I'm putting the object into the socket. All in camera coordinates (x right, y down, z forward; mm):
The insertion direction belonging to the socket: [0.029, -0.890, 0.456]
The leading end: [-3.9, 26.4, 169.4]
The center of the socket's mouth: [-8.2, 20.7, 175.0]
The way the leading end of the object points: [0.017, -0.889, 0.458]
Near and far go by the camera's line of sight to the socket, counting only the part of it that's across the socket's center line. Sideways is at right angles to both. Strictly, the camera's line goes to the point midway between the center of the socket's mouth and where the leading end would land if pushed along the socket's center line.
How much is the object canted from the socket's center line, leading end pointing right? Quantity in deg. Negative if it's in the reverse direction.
-0.7
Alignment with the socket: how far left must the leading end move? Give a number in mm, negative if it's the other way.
4
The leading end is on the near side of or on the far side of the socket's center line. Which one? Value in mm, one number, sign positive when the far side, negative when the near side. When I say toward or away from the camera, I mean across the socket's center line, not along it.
-3
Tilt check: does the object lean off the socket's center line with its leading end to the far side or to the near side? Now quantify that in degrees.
Far side, 0.2°
